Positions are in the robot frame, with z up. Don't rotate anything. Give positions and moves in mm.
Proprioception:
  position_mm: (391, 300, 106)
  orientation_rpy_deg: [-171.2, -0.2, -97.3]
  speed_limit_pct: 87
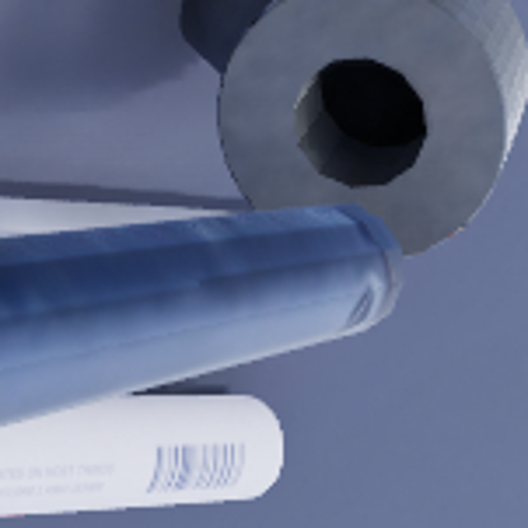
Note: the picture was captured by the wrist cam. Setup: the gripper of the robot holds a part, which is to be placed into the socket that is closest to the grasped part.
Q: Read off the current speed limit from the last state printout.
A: 87%
